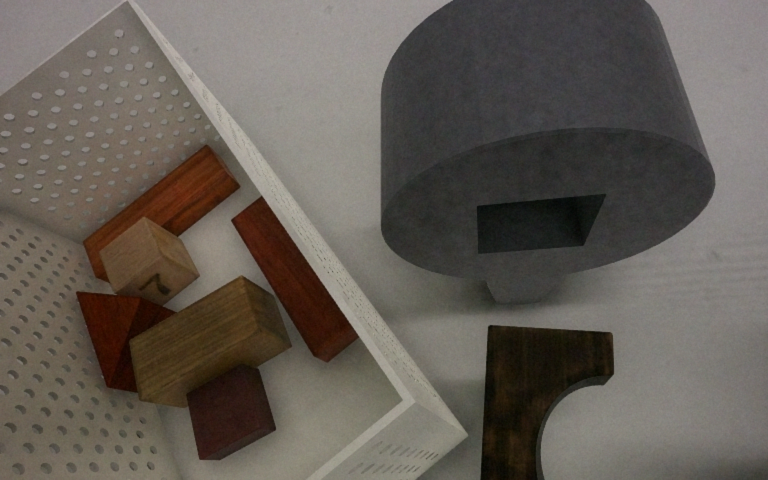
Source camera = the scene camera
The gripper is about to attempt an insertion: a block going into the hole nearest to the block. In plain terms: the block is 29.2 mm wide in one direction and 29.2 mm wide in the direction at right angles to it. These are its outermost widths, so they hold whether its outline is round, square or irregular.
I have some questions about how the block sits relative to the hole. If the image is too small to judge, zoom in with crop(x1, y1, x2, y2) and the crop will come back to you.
crop(318, 30, 768, 480)
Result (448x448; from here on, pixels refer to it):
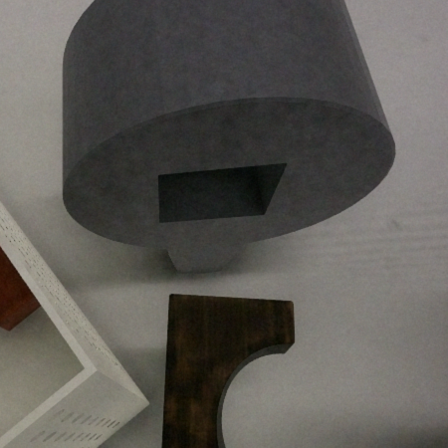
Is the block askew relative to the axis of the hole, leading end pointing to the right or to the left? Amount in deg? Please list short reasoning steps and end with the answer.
Leading end at (230, 306)
30 mm back along its center line: (229, 425)
If it were straight, that would be at (248, 426)
The difference has a component of 19.0 px to the left
At about 4.2 px/mm, that's 19.0 / 4.2 = 4.5 mm
Its back end leans asin(4.5 / 30) = 9° that way, so its leading end points to the right
Answer: 9 degrees right
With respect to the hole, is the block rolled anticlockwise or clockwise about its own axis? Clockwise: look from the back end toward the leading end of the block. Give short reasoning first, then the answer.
Across its leading end, its midline runs from (175, 303) to (288, 310)
Matched to the hole, that would run from (175, 301) to (287, 311)
So it's rolled about 8° anticlockwise
Answer: anticlockwise
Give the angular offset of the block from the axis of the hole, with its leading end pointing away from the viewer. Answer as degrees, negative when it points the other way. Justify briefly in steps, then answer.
If it were straight, the block would be seen about 77° from end-on
It's seen about 81° from end-on
Its back end leans 81 - 77 = 4° away from the viewer, so its leading end points toward the viewer
Answer: -4
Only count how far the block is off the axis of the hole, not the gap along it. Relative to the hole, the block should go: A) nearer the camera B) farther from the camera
A
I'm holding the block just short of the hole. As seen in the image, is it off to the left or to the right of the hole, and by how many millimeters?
To the left, 0.6 mm
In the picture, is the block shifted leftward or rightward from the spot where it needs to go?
It's shifted leftward.
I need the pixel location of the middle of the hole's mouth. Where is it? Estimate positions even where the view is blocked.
(215, 196)
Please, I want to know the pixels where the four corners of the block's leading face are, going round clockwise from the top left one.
(168, 293), (293, 300), (284, 318), (181, 311)
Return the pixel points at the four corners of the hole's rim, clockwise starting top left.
(158, 174), (287, 162), (264, 215), (159, 223)
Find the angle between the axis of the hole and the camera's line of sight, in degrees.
65
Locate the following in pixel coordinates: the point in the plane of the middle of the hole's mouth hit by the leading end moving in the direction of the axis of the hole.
(215, 209)
